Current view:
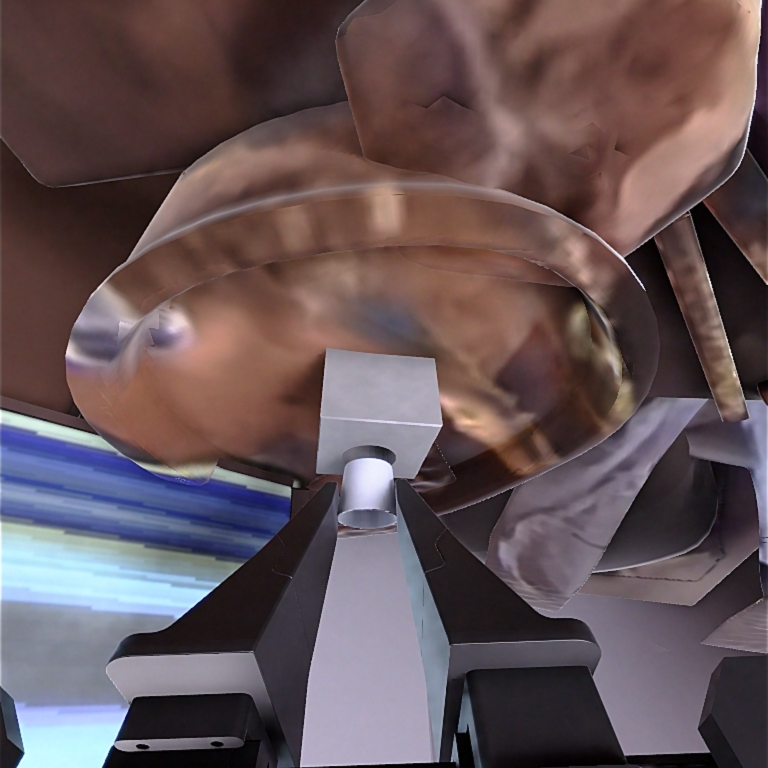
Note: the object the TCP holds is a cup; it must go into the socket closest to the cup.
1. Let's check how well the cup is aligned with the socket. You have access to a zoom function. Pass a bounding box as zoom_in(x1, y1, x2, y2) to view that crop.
zoom_in(290, 410, 440, 560)
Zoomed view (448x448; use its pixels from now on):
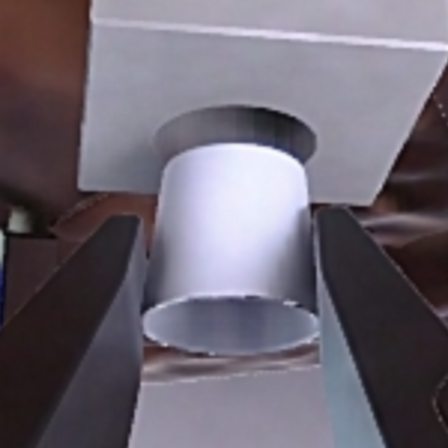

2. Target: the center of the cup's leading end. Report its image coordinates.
(234, 173)

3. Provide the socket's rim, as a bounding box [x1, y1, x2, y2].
[152, 105, 317, 181]

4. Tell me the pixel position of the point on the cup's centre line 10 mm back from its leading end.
(233, 249)

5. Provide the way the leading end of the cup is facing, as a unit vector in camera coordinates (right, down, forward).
[0.00, -0.81, 0.59]

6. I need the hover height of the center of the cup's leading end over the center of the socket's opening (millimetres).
6.1

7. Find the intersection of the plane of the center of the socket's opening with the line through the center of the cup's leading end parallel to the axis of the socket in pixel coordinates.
(234, 130)

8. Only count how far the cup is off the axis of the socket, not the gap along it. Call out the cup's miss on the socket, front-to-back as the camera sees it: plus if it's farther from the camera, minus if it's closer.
-4.2 mm

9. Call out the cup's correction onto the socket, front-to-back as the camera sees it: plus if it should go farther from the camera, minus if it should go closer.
+4.2 mm

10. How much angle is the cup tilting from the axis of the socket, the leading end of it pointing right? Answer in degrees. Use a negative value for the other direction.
0.8

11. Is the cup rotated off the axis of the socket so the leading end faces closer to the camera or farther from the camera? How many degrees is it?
0.9° closer
